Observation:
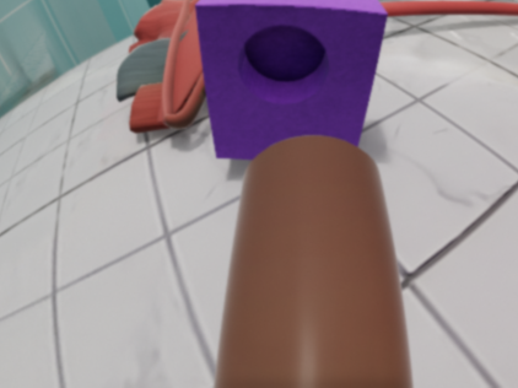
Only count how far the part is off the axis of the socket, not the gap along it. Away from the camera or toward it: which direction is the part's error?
Away from the camera.
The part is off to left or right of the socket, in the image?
Right
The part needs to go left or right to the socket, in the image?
Left
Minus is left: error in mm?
17.8 mm
